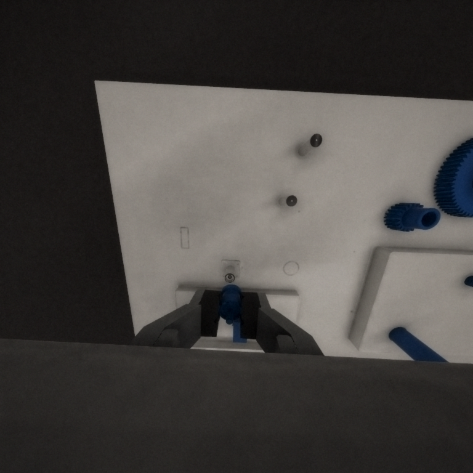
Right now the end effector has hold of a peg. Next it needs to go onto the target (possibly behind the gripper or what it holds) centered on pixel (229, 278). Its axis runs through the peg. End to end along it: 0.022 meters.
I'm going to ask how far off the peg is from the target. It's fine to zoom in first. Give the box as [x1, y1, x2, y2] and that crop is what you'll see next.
[180, 240, 280, 340]
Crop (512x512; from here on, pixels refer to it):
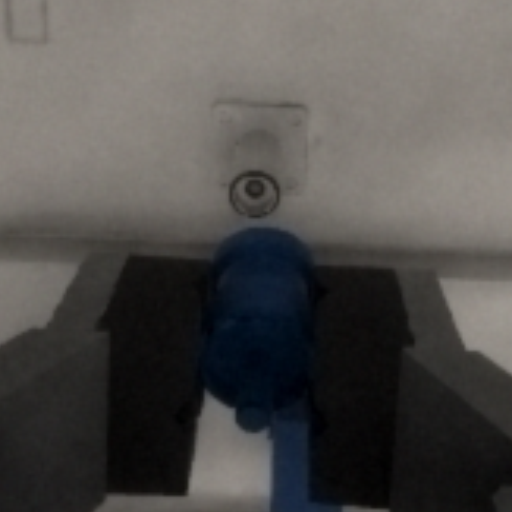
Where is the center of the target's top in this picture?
(254, 196)
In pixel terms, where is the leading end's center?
(263, 274)
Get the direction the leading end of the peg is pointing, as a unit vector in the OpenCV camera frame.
[0.01, -0.23, 0.97]
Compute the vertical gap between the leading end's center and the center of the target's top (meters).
0.0226 m
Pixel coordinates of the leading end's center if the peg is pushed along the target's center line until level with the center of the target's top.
(268, 184)
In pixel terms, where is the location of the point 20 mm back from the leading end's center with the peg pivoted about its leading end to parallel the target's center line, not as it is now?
(255, 400)
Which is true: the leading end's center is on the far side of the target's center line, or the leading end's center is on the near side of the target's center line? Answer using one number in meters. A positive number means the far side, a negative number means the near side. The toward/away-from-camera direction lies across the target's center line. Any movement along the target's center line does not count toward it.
-0.0022
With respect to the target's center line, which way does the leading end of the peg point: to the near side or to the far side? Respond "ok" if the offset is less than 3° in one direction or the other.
ok
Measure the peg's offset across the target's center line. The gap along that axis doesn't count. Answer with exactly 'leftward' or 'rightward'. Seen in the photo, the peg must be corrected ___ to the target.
leftward
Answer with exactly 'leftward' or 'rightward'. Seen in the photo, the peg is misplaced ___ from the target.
rightward
